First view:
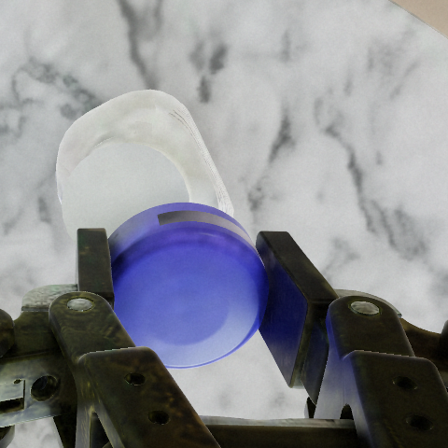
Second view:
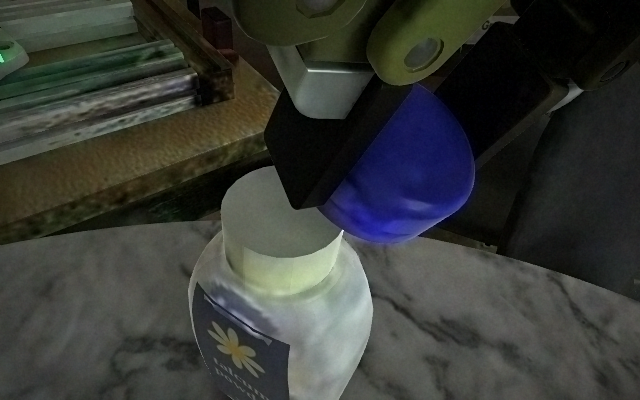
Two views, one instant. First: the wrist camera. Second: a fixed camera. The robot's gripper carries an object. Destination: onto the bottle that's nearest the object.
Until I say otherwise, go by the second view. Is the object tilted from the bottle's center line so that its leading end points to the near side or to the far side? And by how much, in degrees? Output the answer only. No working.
far side, 9.9°
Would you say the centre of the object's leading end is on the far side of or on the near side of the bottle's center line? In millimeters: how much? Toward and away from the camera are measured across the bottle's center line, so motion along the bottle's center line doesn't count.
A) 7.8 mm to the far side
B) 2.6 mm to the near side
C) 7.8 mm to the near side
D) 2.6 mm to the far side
B
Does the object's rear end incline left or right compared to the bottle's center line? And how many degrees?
right, 20.3°
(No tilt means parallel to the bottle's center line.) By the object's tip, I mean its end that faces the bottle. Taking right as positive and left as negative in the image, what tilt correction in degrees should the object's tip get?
20.3°
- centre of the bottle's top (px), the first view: [124, 207]
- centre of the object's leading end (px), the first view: [174, 271]
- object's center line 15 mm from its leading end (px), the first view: [183, 303]
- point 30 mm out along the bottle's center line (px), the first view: [109, 219]
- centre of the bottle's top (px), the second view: [285, 206]
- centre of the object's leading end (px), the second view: [368, 172]
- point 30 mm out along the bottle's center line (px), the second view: [289, 121]
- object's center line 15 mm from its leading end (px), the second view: [402, 136]
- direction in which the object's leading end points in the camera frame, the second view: [-0.41, 0.47, 0.78]
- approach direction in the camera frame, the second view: [-0.09, 0.69, 0.72]
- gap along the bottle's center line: 19.9 mm
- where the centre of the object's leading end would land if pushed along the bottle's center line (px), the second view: [356, 223]
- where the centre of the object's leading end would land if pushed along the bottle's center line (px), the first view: [178, 258]
